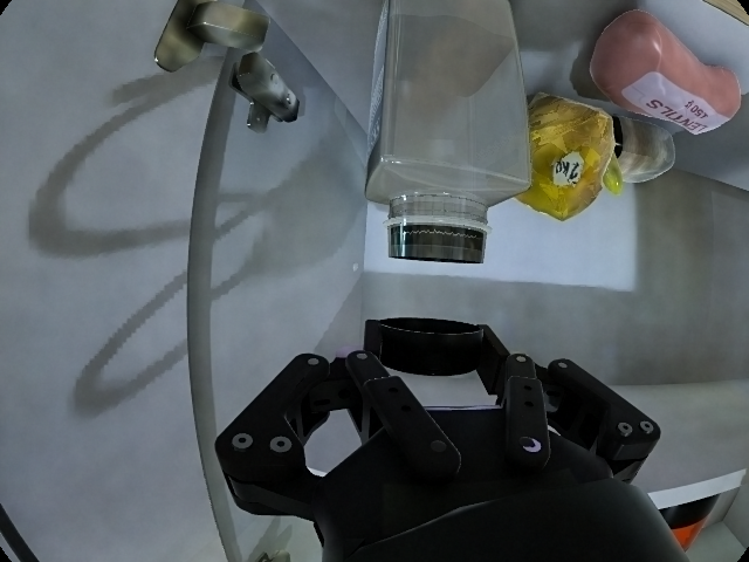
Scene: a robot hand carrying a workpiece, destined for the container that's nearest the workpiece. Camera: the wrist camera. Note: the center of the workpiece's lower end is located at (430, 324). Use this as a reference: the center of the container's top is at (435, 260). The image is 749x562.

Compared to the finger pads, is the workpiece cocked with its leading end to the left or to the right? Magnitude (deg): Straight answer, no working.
0°

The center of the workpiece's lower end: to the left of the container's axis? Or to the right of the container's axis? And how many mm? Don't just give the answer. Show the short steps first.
Leading end at (430, 324), container at (435, 260)
Gap along the axis ≈ 33.0 mm
Pushed straight on, it lands at (434, 260)
Its miss has a component of 0.9 px to the left
Scale that way ≈ 1.96 px/mm
Offset = 0.9 / 1.96 = 0.5 mm
So: 0.5 mm left

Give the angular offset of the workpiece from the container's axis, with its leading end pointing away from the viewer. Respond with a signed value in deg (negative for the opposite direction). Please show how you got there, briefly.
If it were straight, the workpiece would be seen about 99° from end-on
It's seen about 98° from end-on
Its rear end leans 99 - 98 = 1° toward the viewer, so its leading end points away from the viewer
So: 1

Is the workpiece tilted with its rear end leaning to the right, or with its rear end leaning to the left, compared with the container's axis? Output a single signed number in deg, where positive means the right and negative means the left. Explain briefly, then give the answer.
Leading end at (430, 324)
10 mm back along its center line: (428, 343)
If it were straight, that would be at (428, 343)
The difference has a component of 0.1 px to the right
At about 1.92 px/mm, that's 0.1 / 1.92 = 0.1 mm
Its rear end leans asin(0.1 / 10) = 1° that way, so its leading end points to the left
So: 1

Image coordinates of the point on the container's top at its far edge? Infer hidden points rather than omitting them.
(435, 261)

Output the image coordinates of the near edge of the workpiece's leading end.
(429, 333)

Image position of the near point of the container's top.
(436, 258)

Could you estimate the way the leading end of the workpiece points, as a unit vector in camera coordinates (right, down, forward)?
[0.06, -1.00, -0.01]

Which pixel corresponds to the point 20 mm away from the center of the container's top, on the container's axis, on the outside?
(433, 299)

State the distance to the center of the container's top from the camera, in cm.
16.2 cm

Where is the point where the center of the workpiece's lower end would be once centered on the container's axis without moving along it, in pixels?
(431, 324)
